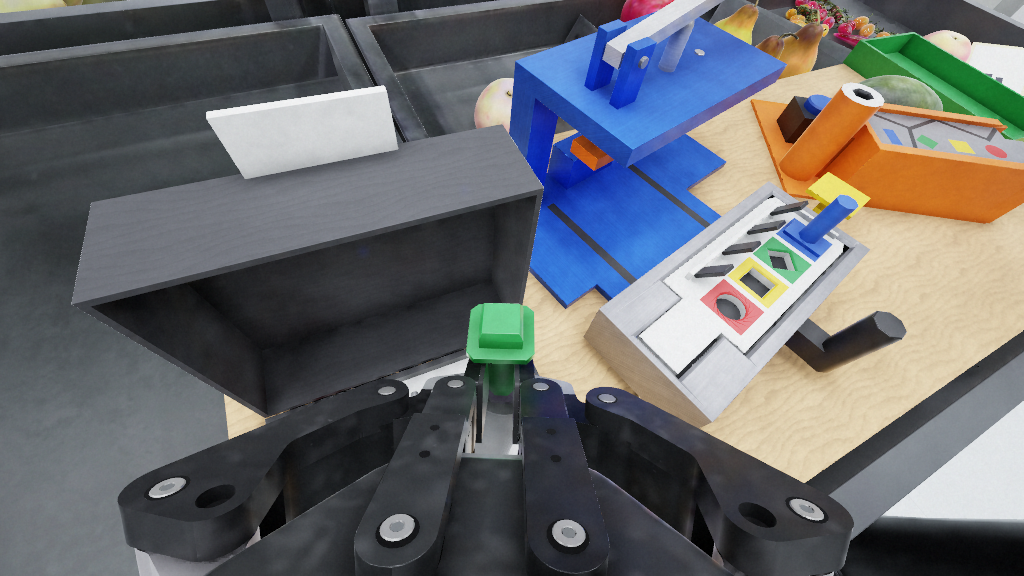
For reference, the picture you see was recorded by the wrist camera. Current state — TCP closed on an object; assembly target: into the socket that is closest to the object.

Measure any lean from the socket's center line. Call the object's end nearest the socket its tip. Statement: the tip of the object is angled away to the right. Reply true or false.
true
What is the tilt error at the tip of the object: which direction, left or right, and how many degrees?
Right, 8°
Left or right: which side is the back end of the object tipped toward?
Left
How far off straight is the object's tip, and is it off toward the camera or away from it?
11°, away from the camera
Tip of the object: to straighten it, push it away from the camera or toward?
Toward
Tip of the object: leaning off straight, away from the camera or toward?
Away
